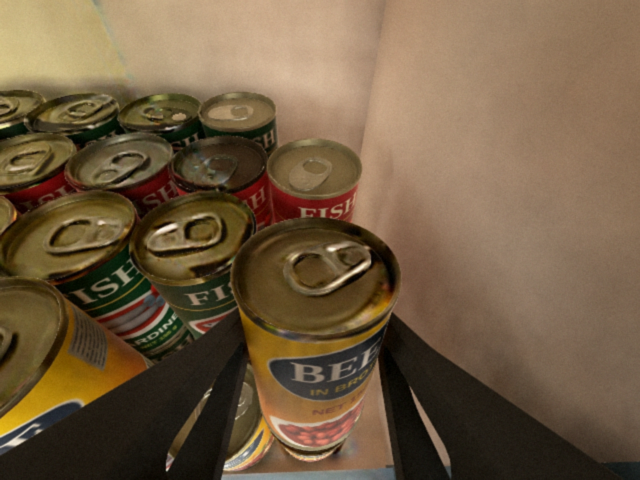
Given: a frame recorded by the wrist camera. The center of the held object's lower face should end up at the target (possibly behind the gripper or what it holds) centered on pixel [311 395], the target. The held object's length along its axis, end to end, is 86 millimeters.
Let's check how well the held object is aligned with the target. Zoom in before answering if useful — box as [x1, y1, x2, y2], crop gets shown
[200, 170, 510, 480]
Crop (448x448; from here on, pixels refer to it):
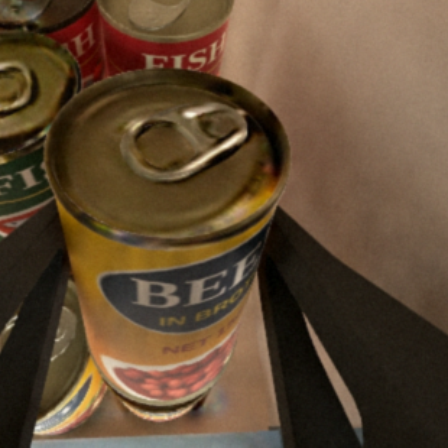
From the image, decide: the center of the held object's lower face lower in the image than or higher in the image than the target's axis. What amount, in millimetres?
0.1 mm higher
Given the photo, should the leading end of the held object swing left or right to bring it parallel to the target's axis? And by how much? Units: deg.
0 deg
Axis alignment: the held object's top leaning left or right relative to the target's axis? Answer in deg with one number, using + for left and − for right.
0
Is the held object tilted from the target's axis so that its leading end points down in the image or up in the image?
Down
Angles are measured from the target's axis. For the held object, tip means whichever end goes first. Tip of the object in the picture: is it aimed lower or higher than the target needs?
lower
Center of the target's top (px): [161, 325]
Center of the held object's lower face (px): [162, 315]
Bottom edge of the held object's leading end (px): [160, 406]
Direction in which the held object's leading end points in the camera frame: [-0.03, 0.78, 0.62]
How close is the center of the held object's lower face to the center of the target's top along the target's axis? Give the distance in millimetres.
Unclear from nearly end-on: about 11 to 29 mm. A look from the side would settle it.
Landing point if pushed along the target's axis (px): [161, 325]
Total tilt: 12 deg
